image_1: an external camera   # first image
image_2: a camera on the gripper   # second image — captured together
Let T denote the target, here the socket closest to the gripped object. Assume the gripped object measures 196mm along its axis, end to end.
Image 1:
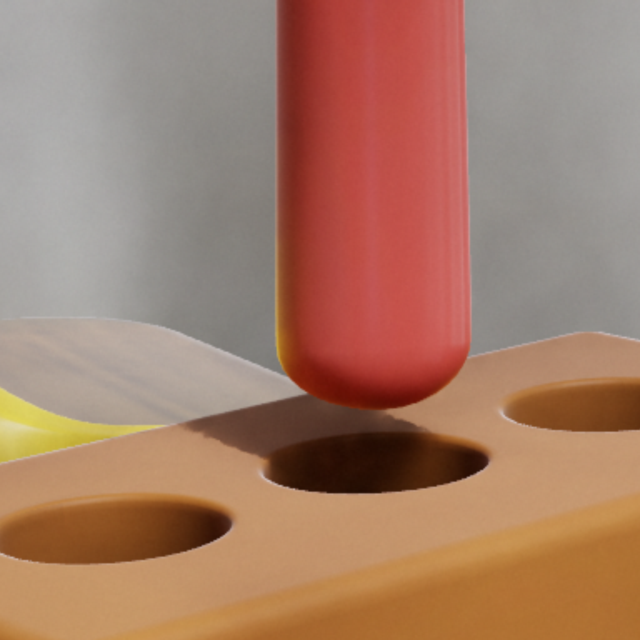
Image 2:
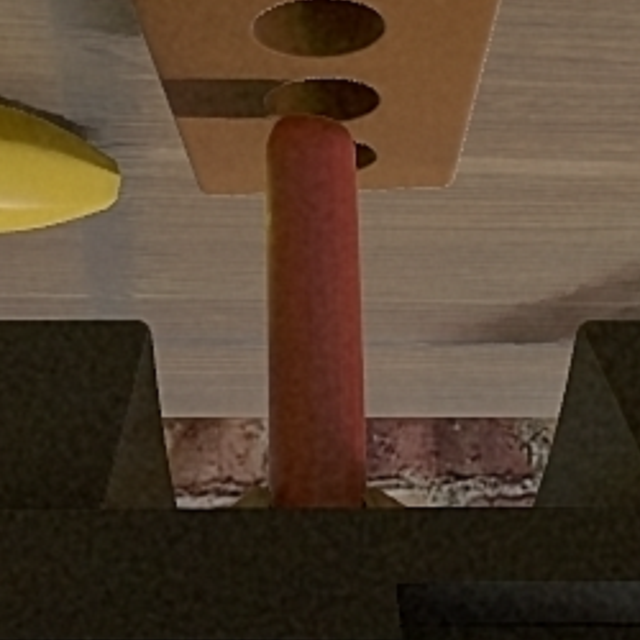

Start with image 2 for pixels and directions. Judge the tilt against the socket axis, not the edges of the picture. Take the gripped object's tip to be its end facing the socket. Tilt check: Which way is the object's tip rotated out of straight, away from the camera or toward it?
The tip is rotated 4° away from the camera.
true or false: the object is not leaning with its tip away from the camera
false
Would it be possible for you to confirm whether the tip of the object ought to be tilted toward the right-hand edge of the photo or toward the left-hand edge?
It ought to be tilted toward the left-hand edge.
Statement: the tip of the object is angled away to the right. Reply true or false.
true
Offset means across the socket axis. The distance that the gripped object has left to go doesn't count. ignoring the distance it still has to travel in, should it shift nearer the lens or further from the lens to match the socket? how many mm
further from the lens, 2 mm
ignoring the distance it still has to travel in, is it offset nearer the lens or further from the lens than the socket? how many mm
nearer the lens, 2 mm
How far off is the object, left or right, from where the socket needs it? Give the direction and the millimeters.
2 mm left
